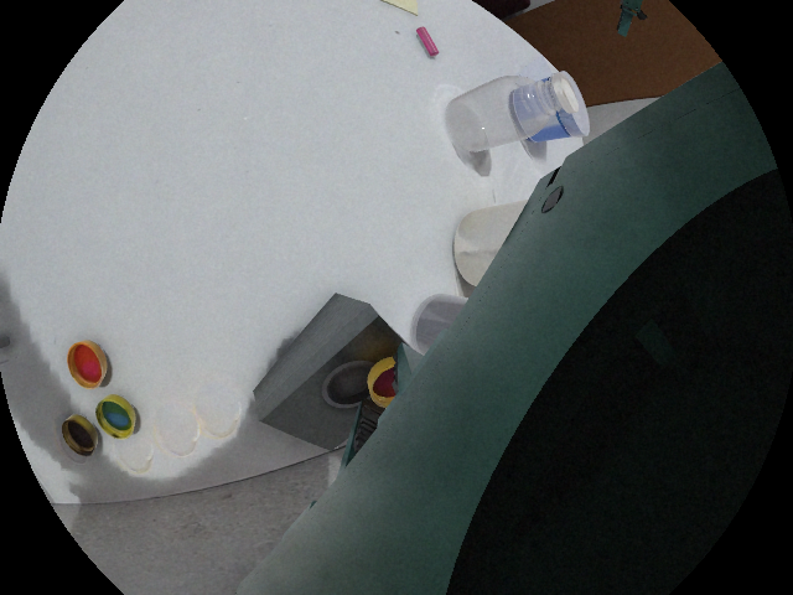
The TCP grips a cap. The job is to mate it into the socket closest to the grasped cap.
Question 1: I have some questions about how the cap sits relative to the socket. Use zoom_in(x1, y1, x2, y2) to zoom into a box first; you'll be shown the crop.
zoom_in(300, 230, 520, 450)
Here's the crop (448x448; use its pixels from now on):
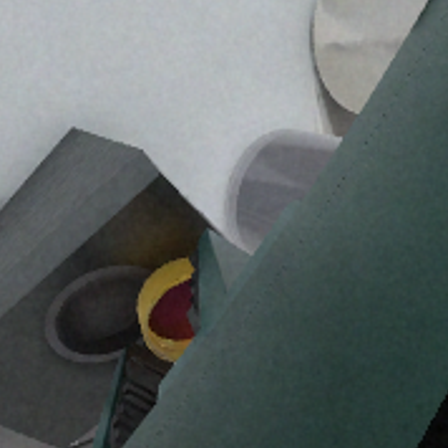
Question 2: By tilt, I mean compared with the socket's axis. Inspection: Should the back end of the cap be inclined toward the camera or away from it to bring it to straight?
The back end should be inclined 11° away from the camera.
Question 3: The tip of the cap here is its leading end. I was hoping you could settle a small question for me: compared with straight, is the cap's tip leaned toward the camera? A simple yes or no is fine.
No
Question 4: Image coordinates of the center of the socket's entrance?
(108, 317)
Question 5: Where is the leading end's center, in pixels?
(183, 298)
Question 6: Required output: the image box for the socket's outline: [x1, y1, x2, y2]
[55, 274, 159, 355]
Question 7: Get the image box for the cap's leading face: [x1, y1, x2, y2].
[136, 255, 228, 337]
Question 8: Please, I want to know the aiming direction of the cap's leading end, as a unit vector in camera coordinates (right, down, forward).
[-0.33, -0.28, 0.90]
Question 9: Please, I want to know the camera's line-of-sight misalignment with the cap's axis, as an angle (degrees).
38 degrees
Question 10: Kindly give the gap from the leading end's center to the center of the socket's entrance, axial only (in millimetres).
3.7 mm
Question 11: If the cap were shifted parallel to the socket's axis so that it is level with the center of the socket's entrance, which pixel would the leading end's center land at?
(177, 289)
